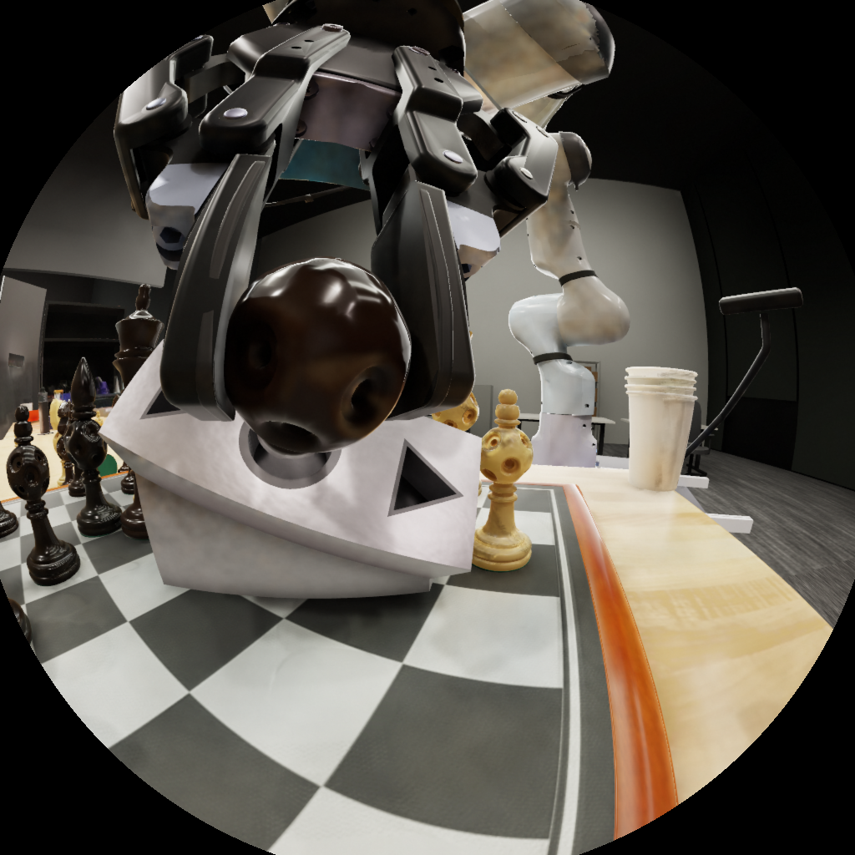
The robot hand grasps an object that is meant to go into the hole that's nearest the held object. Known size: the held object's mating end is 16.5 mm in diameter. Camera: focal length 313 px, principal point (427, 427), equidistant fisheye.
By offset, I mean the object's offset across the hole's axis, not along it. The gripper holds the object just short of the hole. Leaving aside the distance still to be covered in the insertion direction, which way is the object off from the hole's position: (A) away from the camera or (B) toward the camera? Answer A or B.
B
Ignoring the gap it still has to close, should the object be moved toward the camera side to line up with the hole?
No
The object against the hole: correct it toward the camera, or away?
away
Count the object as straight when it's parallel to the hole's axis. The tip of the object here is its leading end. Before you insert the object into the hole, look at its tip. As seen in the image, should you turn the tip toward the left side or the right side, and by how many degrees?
The right side, 6 degrees
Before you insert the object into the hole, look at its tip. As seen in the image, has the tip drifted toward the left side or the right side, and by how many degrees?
The left side, 6 degrees
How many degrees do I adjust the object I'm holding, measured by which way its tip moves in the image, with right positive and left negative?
6°
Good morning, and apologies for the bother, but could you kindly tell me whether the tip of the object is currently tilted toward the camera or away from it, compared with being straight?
Away
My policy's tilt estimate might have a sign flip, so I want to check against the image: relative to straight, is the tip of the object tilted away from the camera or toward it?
The tip is tilted away from the camera.
